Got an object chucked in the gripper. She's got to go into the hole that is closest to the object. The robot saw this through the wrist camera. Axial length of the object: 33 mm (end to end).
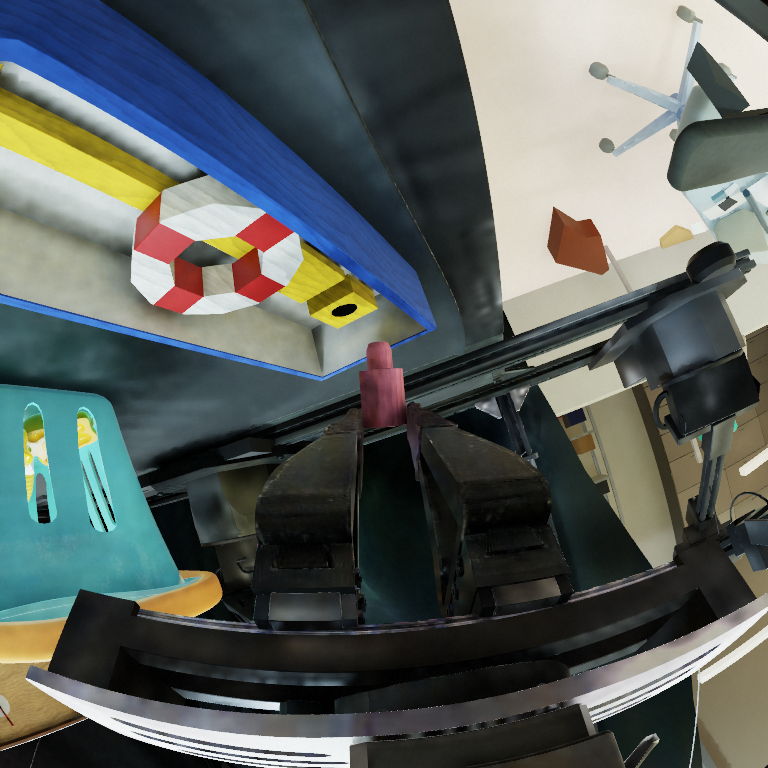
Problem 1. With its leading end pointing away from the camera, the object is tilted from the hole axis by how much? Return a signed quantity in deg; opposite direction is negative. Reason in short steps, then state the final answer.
If it were straight, the object would be seen about 69° from end-on
It's seen about 81° from end-on
Its back end leans 81 - 69 = 12° further from the camera, so its leading end points nearer to the camera
Answer: -12
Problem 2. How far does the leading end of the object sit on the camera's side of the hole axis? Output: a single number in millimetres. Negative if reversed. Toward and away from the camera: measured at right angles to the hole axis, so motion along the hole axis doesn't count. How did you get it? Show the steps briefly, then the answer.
Leading end at x=378, y=342, hole at x=344, y=312
Gap along the axis ≈ 19.2 mm
Pushed straight in, it lands at x=365, y=302
Its miss has a component of 3.7 px nearer to the camera
Scale that way ≈ 1.09 px/mm
Offset = 3.7 / 1.09 = 3.4 mm
Answer: 3.4
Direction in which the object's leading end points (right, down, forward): [-0.08, -1.00, 0.04]
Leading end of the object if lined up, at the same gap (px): x=356, y=352
